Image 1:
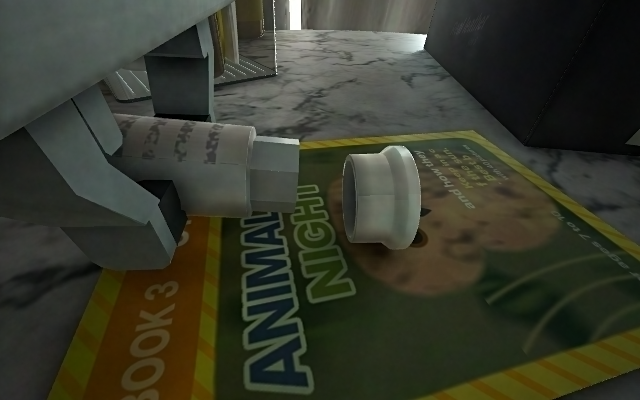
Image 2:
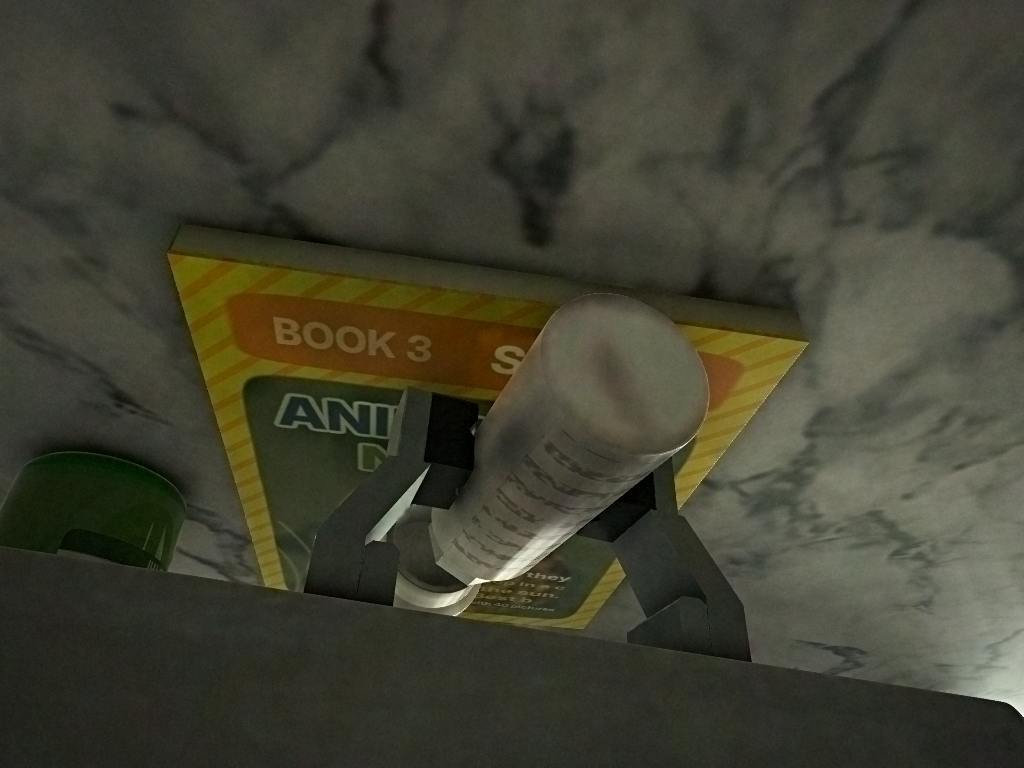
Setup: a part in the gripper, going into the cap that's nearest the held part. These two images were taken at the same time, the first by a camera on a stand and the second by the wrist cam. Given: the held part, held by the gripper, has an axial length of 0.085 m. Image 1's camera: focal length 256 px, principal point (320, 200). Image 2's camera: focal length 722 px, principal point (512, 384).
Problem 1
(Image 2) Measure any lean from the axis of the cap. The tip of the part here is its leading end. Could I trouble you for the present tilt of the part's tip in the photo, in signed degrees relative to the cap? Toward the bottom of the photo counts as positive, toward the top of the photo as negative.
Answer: -7°

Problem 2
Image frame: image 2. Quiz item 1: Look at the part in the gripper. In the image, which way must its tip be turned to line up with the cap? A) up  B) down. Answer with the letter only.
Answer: B

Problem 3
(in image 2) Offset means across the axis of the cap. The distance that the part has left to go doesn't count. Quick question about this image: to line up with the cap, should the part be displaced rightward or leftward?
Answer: It should be displaced leftward.

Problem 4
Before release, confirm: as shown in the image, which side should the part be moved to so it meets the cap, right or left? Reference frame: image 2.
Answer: Left

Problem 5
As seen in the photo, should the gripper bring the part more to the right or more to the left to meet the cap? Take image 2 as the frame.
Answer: It should bring it more to the left.

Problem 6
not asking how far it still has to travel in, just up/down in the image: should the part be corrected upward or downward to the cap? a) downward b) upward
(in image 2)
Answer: b

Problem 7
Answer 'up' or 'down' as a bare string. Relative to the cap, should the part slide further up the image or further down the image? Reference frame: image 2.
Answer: up
